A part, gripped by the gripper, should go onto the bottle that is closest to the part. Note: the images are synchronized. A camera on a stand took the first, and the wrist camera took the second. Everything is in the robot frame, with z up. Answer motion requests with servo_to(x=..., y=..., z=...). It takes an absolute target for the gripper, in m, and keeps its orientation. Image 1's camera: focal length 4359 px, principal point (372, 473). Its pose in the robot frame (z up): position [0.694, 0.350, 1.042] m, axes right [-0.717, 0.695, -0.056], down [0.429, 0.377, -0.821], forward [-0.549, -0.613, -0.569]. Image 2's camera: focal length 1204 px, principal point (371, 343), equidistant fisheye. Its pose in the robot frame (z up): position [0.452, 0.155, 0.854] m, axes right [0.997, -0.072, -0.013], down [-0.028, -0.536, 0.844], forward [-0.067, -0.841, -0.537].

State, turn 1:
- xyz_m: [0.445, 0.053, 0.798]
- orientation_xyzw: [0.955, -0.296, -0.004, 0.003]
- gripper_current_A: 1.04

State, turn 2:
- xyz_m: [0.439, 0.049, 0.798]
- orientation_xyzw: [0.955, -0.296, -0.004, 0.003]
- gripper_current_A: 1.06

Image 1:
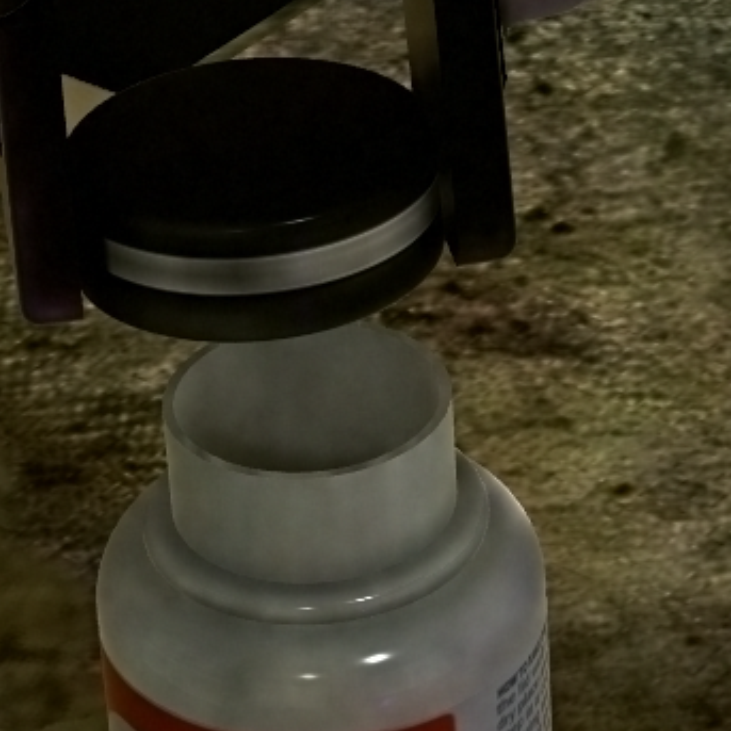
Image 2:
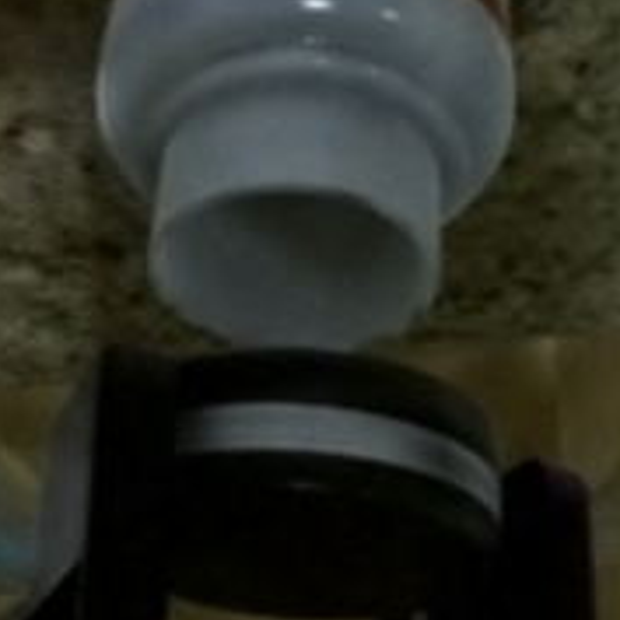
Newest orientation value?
[0.955, -0.296, -0.004, 0.003]
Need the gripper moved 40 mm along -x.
servo_to(x=0.399, y=0.049, z=0.798)
